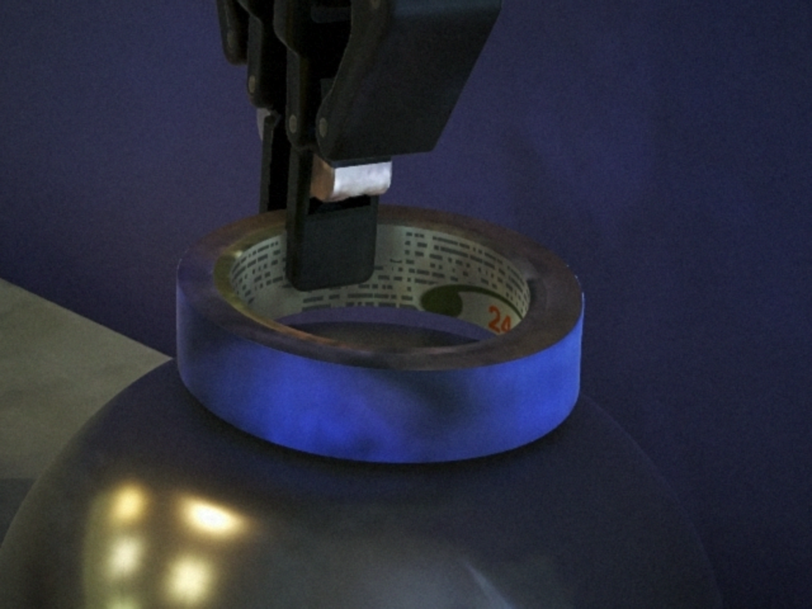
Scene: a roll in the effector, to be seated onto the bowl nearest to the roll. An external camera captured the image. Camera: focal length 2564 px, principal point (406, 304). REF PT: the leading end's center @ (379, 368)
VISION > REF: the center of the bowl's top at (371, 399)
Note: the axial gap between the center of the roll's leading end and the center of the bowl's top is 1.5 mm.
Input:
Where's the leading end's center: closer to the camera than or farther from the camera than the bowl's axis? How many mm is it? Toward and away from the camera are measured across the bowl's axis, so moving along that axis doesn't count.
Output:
13 mm farther
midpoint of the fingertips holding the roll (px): (315, 265)
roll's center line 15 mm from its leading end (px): (383, 311)
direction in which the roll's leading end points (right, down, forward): [-0.06, 0.91, 0.41]
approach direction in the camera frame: [-0.06, 0.91, 0.41]
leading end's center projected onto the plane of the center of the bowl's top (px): (379, 374)
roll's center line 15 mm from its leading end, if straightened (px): (383, 311)
